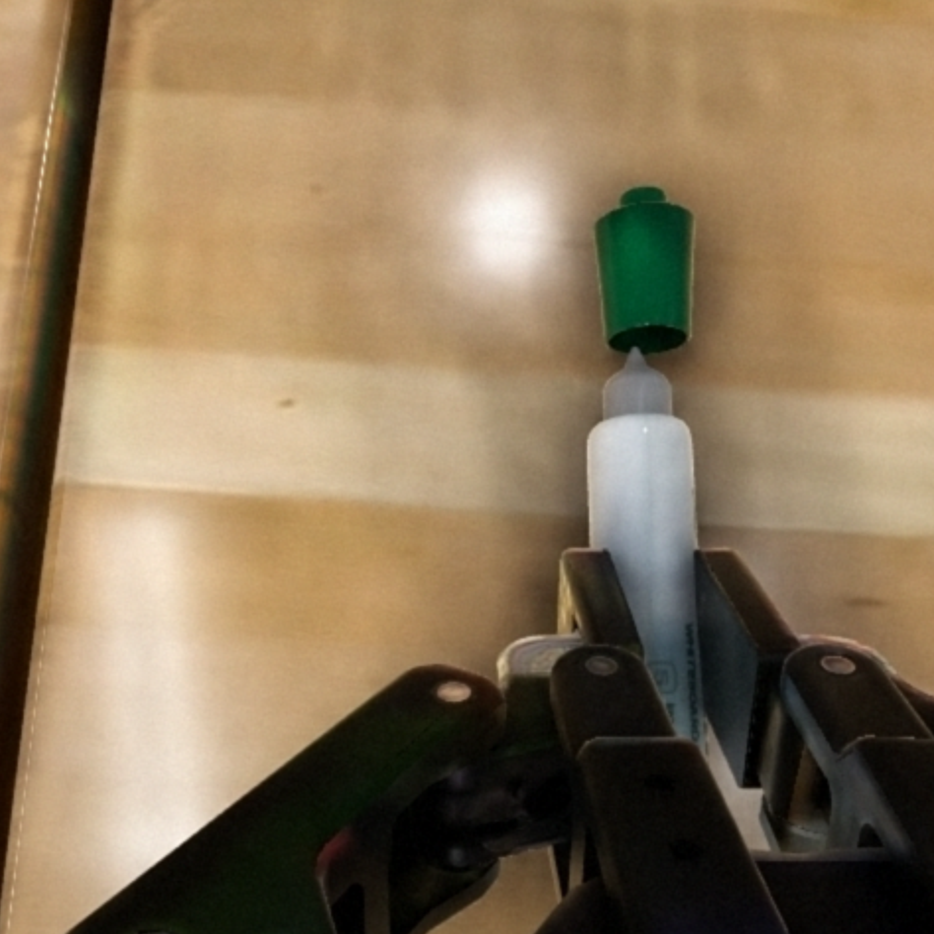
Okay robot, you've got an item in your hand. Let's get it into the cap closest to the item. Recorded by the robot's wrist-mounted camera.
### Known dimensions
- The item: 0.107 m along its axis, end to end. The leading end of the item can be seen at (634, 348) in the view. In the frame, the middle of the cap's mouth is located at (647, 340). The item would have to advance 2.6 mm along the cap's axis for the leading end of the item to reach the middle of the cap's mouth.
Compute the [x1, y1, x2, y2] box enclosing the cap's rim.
[608, 325, 686, 354]

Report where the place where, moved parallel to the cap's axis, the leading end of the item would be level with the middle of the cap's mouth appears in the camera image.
(634, 334)

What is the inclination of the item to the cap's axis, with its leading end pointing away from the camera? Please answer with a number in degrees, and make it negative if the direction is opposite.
4

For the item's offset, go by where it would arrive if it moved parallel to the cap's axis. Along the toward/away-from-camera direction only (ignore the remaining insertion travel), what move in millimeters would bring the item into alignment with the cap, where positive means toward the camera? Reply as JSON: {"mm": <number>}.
{"mm": -3}

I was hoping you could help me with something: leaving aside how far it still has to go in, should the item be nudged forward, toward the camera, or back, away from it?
back

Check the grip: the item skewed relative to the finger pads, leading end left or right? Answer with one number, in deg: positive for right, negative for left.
0
